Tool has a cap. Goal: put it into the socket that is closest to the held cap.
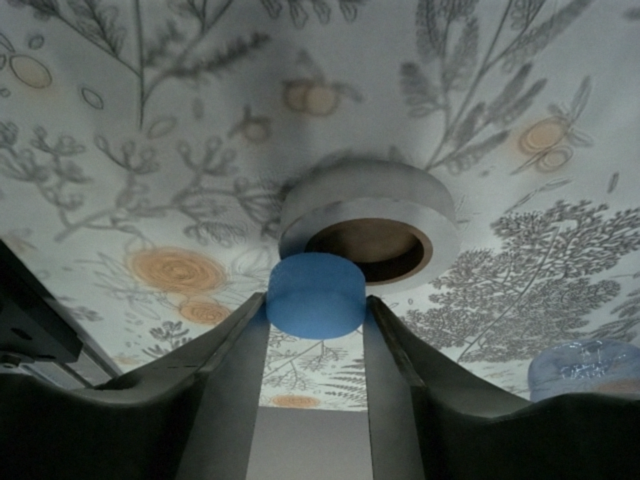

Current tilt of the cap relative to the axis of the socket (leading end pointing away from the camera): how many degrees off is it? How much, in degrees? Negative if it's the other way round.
6.5

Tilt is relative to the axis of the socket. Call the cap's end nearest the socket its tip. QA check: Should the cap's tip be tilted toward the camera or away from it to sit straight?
The tip should be tilted 6.5° toward the camera.

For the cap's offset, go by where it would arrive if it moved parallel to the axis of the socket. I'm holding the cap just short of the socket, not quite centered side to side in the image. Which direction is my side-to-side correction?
Rightward.

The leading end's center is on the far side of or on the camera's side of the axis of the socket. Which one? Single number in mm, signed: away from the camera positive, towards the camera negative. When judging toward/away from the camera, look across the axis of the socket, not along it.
9.9

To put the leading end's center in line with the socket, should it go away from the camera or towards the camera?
towards

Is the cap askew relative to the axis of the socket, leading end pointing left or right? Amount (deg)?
right, 0.4°

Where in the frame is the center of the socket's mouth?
(367, 256)

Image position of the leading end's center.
(317, 281)

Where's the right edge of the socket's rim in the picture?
(423, 256)

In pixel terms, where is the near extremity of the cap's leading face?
(314, 251)

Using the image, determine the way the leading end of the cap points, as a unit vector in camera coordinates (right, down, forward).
[0.04, -0.76, 0.65]

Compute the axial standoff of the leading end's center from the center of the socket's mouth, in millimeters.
4.1 mm

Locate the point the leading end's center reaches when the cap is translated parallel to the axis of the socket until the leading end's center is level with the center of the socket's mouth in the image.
(317, 271)
